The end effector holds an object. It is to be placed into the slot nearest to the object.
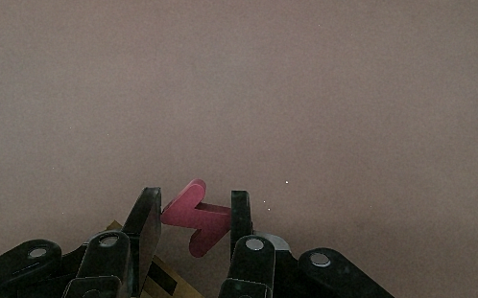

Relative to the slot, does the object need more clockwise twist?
Yes.

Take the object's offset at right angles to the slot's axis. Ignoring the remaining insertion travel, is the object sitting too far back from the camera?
Yes.

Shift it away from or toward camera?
Toward

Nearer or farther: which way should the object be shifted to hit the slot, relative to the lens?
Nearer

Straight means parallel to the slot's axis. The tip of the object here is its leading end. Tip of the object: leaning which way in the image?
Left

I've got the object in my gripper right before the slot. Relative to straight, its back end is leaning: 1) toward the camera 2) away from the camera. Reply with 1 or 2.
2
